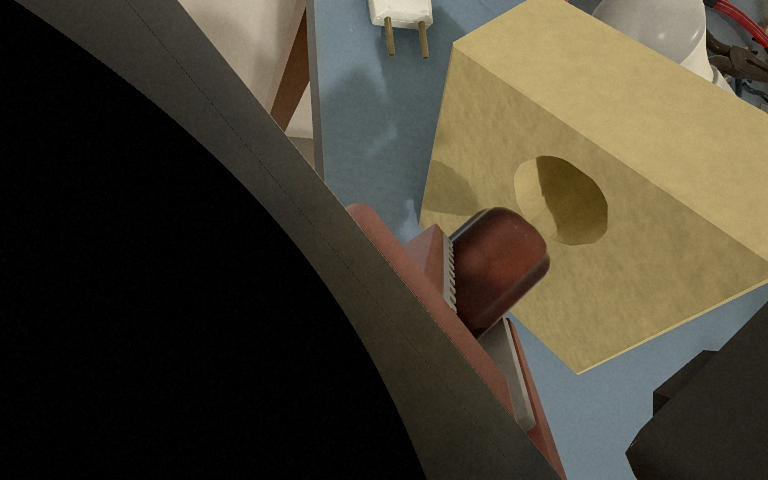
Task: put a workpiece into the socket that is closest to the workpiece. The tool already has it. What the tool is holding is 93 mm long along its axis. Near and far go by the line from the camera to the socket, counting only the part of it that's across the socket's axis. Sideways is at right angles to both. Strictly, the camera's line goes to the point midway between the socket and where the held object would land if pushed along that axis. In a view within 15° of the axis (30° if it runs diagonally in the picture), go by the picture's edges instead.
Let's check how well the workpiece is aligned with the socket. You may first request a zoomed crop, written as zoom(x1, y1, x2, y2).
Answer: zoom(370, 100, 640, 370)
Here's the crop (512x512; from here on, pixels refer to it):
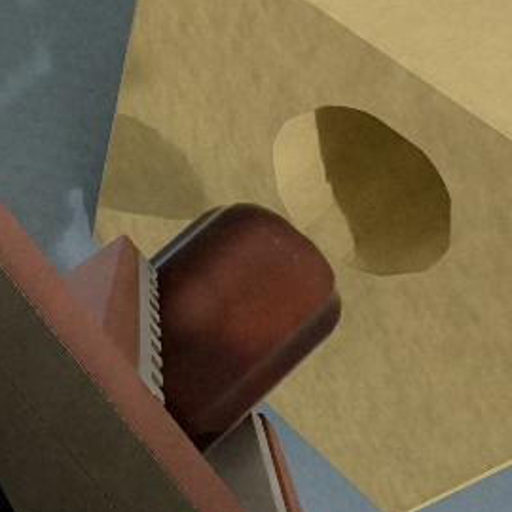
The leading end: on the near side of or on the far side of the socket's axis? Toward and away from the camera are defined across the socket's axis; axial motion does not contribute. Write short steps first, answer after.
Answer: Leading end at [288, 252], socket at [354, 195]
Gap along the axis ≈ 14.8 mm
Pushed straight in, it lands at [347, 200]
Its miss has a component of 9.4 px to the far side
Scale that way ≈ 4.35 px/mm
Offset = 9.4 / 4.35 = 2.2 mm
=> far side
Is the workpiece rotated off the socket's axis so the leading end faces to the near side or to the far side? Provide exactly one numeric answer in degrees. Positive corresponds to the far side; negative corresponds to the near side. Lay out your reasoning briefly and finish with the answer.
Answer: If it were straight, the workpiece would be seen about 55° from end-on
It's seen about 66° from end-on
Its back end leans 66 - 55 = 11° to the far side, so its leading end points to the near side
=> -11
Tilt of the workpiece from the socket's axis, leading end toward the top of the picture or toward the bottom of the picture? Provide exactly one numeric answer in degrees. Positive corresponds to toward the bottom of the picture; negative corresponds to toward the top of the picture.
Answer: -1
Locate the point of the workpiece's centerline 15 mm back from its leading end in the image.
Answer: [219, 314]
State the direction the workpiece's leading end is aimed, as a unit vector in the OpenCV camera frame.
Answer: [0.76, -0.63, 0.17]
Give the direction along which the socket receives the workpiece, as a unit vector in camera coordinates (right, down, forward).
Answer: [0.75, -0.56, 0.35]
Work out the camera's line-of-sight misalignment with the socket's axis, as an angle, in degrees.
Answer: 49°
